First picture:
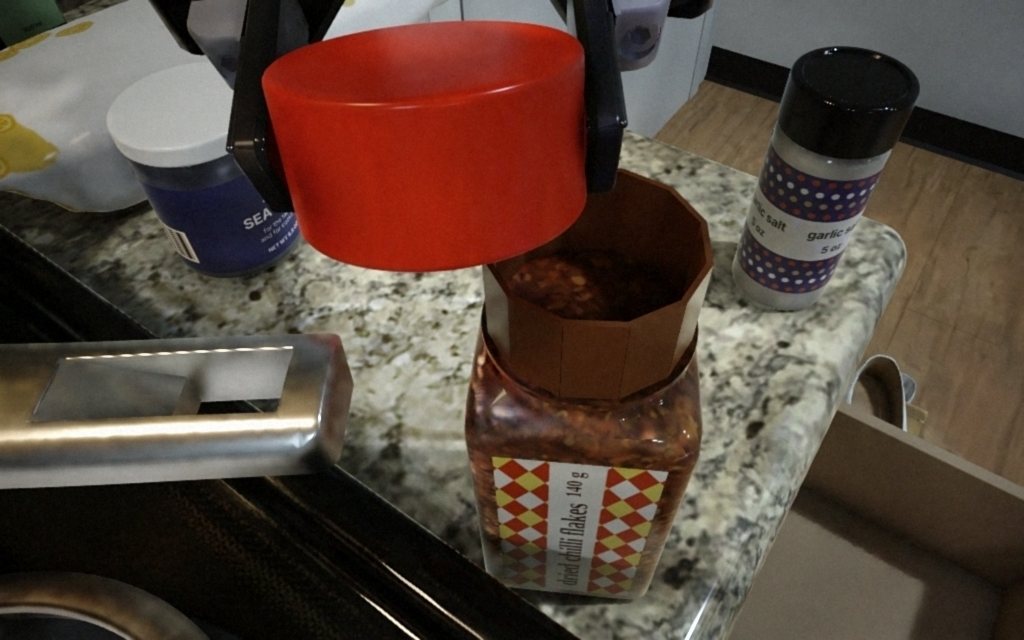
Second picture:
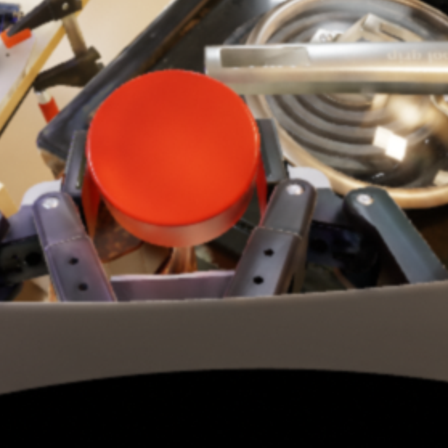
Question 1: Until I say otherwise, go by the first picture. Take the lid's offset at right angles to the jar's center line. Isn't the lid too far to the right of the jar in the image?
No
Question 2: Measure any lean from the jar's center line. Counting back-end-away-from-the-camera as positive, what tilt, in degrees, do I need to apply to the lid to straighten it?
-15.9 degrees
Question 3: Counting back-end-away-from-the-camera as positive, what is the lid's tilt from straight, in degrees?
15.9 degrees
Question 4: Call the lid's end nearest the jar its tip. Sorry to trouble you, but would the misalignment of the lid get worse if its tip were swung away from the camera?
No
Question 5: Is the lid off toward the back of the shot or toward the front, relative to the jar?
Toward the front
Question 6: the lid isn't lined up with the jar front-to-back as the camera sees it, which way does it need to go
back, away from the camera
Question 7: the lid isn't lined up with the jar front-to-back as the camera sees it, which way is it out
forward, toward the camera
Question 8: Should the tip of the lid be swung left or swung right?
It should be swung left.
